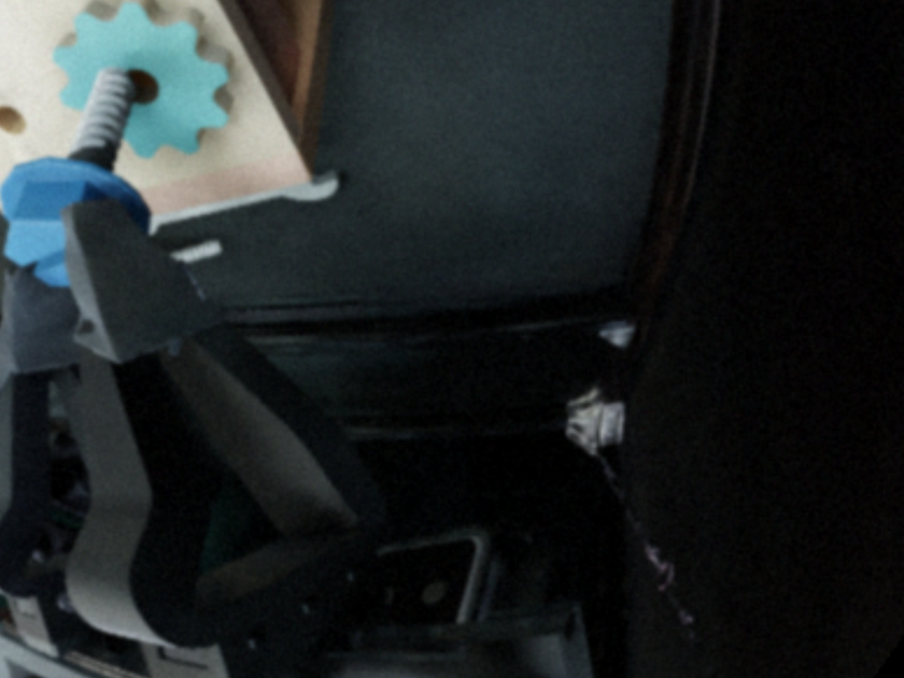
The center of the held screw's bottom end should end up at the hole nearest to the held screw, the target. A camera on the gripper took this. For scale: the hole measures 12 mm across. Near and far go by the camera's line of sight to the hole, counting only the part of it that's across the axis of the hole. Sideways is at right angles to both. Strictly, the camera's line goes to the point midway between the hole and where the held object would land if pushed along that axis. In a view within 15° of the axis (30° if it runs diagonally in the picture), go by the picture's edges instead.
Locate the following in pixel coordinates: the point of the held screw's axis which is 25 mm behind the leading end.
(93, 145)
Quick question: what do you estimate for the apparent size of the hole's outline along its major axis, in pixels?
42
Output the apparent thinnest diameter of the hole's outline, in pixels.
33
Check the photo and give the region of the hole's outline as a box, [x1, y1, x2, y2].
[118, 69, 159, 104]
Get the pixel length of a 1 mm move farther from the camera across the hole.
2.7
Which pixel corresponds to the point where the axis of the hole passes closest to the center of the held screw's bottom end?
(134, 95)
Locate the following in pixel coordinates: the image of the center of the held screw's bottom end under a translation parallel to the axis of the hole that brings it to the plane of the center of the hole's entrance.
(120, 72)
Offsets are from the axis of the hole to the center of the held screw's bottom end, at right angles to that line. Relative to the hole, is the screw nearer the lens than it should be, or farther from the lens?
Nearer
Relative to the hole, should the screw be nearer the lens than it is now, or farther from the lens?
Farther
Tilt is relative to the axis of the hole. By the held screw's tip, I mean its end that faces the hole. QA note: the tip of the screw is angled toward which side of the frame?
Left
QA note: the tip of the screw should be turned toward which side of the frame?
Right
